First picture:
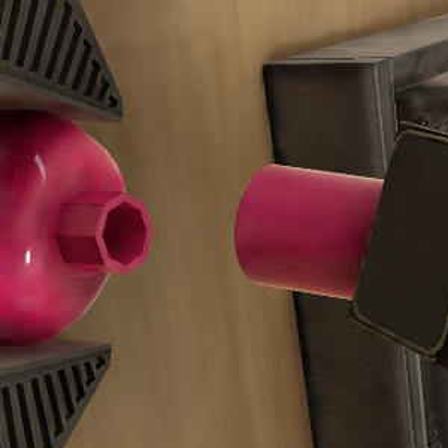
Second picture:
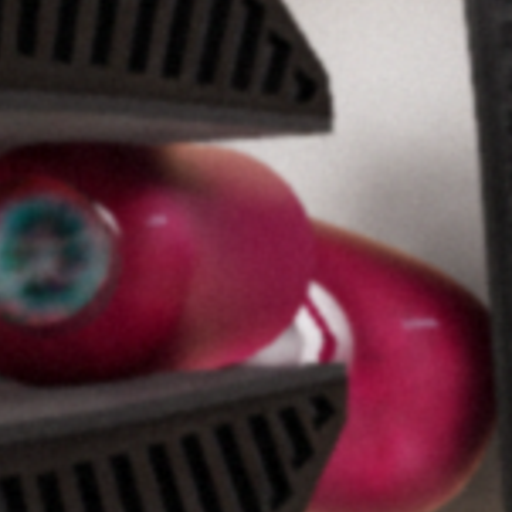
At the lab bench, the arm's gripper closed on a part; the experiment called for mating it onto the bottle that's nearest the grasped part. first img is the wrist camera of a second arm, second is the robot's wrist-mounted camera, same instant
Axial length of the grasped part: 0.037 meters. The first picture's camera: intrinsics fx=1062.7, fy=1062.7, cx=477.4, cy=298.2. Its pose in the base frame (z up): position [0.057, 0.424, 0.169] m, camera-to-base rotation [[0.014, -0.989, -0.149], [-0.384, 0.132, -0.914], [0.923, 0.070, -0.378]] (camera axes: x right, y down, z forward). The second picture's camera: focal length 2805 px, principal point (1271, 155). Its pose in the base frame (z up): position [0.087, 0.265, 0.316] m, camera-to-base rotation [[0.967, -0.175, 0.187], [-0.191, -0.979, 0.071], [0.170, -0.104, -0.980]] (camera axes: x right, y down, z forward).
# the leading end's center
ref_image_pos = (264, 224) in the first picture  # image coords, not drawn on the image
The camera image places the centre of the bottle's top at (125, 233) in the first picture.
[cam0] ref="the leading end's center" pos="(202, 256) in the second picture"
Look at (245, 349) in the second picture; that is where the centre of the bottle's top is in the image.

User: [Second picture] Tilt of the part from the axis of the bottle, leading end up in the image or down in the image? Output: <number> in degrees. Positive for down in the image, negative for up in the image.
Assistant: -5
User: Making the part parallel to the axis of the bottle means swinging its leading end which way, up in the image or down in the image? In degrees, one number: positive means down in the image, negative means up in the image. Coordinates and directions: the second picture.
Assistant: 5
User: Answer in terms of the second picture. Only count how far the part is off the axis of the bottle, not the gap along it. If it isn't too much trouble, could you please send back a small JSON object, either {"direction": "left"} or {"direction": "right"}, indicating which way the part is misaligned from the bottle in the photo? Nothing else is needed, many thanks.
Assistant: {"direction": "right"}
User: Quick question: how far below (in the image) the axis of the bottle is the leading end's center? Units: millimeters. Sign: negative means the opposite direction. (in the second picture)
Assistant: -6.3
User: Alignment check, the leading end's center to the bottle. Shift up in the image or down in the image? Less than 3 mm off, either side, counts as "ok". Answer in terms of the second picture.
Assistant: Down
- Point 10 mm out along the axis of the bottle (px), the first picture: (174, 236)
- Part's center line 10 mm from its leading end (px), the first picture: (324, 233)
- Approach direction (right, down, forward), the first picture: [-0.92, -0.07, 0.38]
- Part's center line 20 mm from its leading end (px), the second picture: (123, 261)
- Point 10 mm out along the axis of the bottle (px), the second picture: (223, 344)
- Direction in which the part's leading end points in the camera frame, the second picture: [-0.09, 0.02, 1.00]
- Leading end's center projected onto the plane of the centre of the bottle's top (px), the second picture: (271, 280)
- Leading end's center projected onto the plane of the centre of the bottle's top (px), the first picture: (99, 215)
